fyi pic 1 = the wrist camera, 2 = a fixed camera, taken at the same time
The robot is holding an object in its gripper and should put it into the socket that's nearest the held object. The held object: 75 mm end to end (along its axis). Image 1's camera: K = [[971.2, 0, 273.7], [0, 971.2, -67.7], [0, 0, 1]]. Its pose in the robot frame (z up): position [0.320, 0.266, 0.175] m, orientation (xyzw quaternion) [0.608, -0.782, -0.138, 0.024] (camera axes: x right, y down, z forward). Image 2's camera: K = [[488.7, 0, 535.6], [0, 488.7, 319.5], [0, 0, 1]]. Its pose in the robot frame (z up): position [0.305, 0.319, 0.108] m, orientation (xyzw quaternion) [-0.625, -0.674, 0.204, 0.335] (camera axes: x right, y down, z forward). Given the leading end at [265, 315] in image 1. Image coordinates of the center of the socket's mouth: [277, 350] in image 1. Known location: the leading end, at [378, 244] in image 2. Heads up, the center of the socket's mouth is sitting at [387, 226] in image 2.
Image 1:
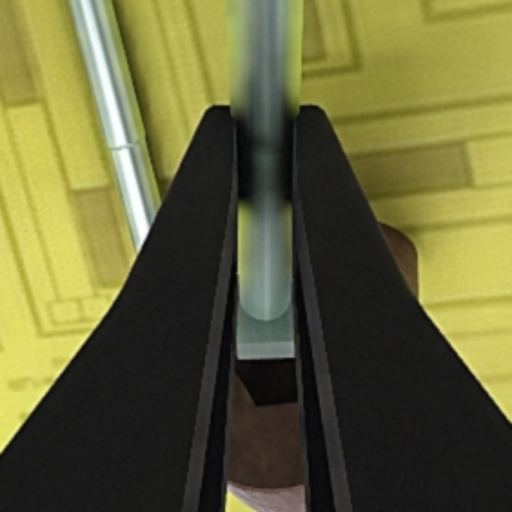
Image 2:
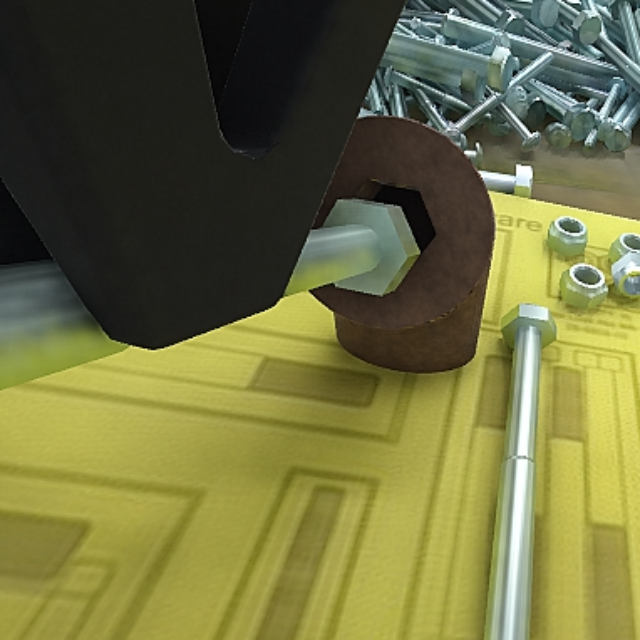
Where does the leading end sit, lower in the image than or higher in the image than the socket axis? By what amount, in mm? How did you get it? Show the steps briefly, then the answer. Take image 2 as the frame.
Leading end at [378, 244], socket at [387, 226]
Gap along the axis ≈ 5.8 mm
Pushed straight in, it lands at [386, 243]
Its miss has a component of 17.2 px toward the bottom of the picture
Scale that way ≈ 6.05 px/mm
Offset = 17.2 / 6.05 = 2.8 mm
Final answer: lower, 2.8 mm
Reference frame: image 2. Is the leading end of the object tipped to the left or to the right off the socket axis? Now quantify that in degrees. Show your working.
Leading end at [378, 244]
30 mm back along its center line: [225, 277]
If it were straight, that would be at [300, 252]
The difference has a component of 83.9 px to the left
At about 10.61 px/mm, that's 83.9 / 10.61 = 7.9 mm
Its tail end leans asin(7.9 / 30) = 15° that way, so its leading end points to the right
Final answer: right, 15°
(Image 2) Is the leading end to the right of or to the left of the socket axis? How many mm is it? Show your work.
Leading end at [378, 244], socket at [387, 226]
Gap along the axis ≈ 5.8 mm
Pushed straight in, it lands at [386, 243]
Its miss has a component of 1.9 px to the left
Scale that way ≈ 6.06 px/mm
Offset = 1.9 / 6.06 = 0.3 mm
Final answer: left, 0.3 mm
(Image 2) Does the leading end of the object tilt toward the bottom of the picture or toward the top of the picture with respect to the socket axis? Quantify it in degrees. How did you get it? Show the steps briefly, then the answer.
Leading end at [378, 244]
30 mm back along its center line: [225, 277]
If it were straight, that would be at [300, 252]
The difference has a component of 25.7 px toward the bottom of the picture
At about 10.34 px/mm, that's 25.7 / 10.34 = 2.5 mm
Its tail end leans asin(2.5 / 30) = 5° that way, so its leading end points toward the top of the picture
Final answer: up, 5°
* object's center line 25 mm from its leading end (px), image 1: [265, 212]
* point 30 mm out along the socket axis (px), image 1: [217, 266]
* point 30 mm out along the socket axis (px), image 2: [323, 223]
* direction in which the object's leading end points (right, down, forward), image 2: [0.20, -0.26, 0.95]
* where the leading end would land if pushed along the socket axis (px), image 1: [275, 330]
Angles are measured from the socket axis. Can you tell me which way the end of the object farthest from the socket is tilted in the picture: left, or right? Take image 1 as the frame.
Right
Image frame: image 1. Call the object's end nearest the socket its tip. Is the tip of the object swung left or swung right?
It's swung left.
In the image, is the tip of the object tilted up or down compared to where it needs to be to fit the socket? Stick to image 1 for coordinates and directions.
down
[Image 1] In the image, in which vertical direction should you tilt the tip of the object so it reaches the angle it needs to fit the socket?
Up
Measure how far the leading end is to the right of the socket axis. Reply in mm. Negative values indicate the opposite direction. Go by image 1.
-0.3
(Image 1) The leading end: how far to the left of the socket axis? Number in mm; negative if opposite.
0.3
